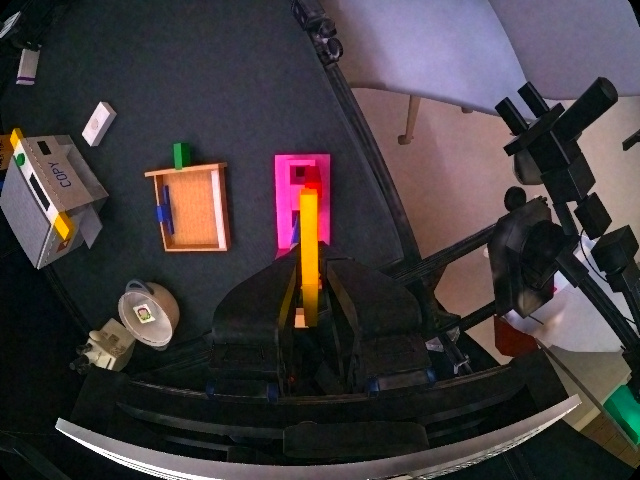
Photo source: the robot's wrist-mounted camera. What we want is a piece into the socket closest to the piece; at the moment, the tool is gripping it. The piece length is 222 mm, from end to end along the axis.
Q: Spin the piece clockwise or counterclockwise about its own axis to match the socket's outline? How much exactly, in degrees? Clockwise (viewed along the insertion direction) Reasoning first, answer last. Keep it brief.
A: Across its leading end, its midline runs from (305, 172) to (318, 172)
Matched to the socket, that would run from (305, 172) to (318, 172)
So it's rolled about 0°
=> 0°
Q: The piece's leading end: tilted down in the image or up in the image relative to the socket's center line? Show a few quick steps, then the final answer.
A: Leading end at (311, 172)
50 mm back along its center line: (313, 187)
If it were straight, that would be at (312, 177)
The difference has a component of 10.0 px down in the image
At about 1.08 px/mm, that's 10.0 / 1.08 = 9.3 mm
Its back end leans asin(9.3 / 50) = 11° that way, so its leading end points up in the image
=> up
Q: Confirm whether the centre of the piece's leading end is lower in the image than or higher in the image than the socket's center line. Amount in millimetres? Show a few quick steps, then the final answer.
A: Leading end at (311, 172), socket at (300, 175)
Gap along the axis ≈ 2.9 mm
Pushed straight in, it lands at (311, 172)
Its miss has a component of 2.4 px up in the image
Scale that way ≈ 0.9 px/mm
Offset = 2.4 / 0.9 = 2.7 mm
=> 2.7 mm higher
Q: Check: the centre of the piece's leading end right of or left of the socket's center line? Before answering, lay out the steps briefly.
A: Leading end at (311, 172), socket at (300, 175)
Gap along the axis ≈ 2.9 mm
Pushed straight in, it lands at (311, 172)
Its miss has a component of 11.9 px right
Scale that way ≈ 0.91 px/mm
Offset = 11.9 / 0.91 = 13.1 mm
=> right
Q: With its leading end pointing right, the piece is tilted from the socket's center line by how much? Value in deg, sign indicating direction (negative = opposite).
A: -1
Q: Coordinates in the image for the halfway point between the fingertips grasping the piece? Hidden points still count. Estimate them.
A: (308, 249)
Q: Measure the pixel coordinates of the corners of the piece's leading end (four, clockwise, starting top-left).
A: (304, 166), (318, 166), (318, 179), (305, 179)
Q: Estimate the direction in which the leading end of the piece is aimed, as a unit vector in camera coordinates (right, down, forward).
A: [-0.05, -0.49, 0.87]
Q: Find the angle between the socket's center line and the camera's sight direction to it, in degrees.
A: 6
